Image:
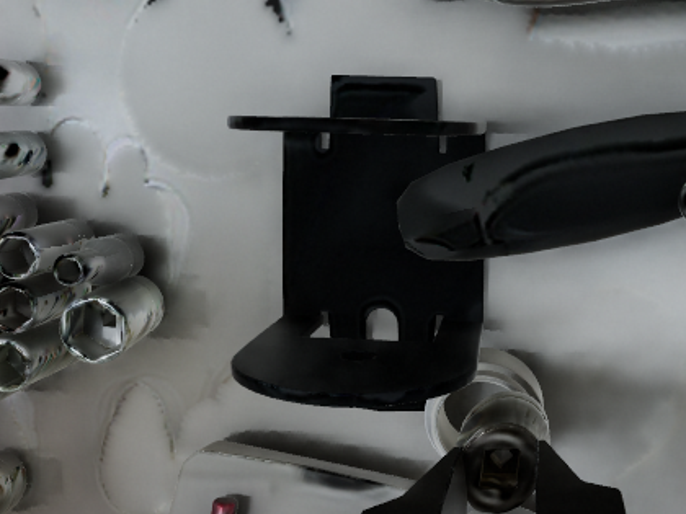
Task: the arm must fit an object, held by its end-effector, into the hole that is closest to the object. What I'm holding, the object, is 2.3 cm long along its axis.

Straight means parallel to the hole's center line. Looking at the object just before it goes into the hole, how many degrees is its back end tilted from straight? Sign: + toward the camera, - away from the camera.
+2°

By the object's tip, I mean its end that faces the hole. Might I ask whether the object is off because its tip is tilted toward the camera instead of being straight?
No

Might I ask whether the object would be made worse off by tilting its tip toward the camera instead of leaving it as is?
No

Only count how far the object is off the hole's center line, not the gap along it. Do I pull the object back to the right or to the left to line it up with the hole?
left

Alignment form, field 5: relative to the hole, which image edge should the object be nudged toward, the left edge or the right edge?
Left edge

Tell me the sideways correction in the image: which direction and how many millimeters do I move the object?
Left, 4.5 mm

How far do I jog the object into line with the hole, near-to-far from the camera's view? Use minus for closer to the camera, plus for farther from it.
+2.2 mm
